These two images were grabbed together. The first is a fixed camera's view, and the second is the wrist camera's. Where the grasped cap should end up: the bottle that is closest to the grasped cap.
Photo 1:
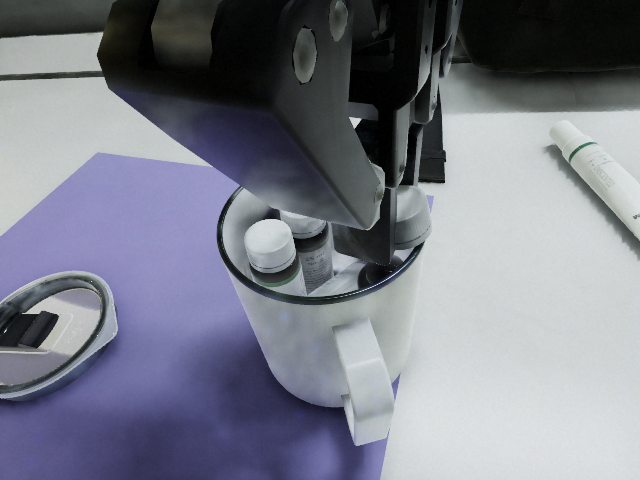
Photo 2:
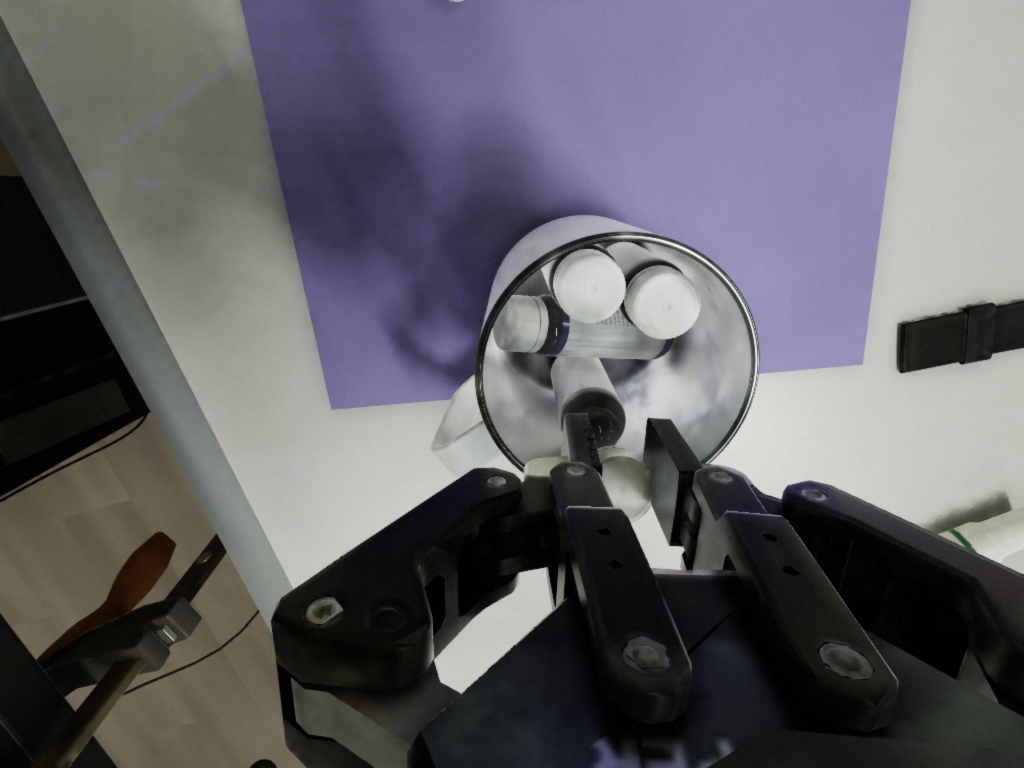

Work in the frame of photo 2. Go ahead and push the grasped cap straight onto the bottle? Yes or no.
No. Tilt the grasped cap's tail end 4° left and 14° away from the camera, pivoting on its leading end. Shift the grasped cap 5.9 mm towards the camera. Then push it straight on.
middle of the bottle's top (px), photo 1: (385, 267)
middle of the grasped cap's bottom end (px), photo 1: (403, 229)
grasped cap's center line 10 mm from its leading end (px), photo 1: (397, 209)
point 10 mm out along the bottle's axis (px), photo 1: (386, 251)
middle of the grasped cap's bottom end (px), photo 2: (612, 479)
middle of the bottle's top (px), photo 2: (597, 433)
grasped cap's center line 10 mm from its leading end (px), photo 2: (617, 487)
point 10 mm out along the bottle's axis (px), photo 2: (601, 445)
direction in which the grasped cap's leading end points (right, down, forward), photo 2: [0.02, -0.09, 1.00]
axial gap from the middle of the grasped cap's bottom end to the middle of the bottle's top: 22.3 mm
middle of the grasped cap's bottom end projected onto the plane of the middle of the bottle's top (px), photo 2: (601, 447)
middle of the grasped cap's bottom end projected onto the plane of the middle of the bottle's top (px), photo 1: (399, 267)
